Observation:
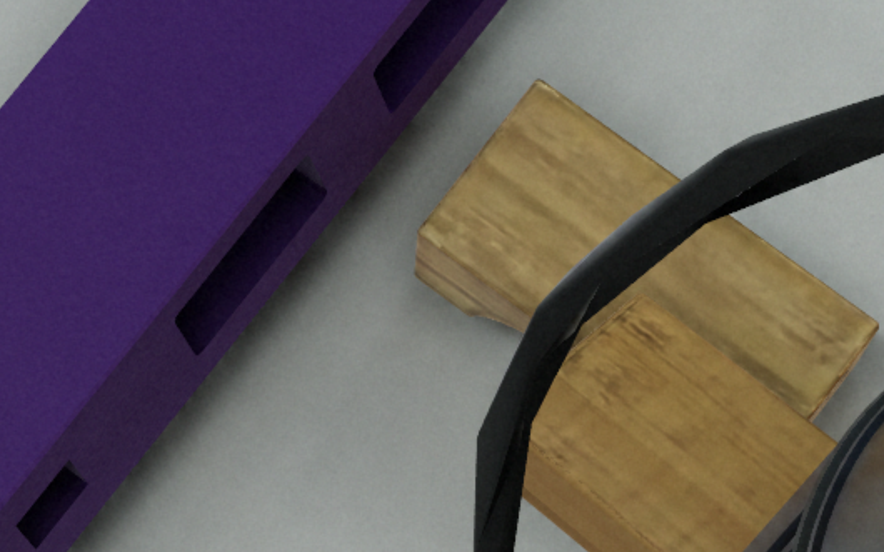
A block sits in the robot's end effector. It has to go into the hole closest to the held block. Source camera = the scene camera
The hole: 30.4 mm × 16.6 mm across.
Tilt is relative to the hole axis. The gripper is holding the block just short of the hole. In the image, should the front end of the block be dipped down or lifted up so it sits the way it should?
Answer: down

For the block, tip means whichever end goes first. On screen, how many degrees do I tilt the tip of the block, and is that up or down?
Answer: 4°, down

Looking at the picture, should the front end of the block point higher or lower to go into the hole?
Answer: lower

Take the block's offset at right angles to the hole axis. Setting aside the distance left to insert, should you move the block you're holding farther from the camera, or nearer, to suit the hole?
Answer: Nearer

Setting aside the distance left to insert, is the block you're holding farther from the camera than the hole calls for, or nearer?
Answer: Farther

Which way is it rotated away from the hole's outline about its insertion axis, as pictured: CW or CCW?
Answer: CW

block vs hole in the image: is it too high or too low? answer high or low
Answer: high

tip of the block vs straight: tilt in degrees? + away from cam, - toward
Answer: +7°

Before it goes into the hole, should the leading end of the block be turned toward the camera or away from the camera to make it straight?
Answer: toward

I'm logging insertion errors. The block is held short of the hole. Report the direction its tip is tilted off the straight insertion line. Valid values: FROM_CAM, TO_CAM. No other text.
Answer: FROM_CAM
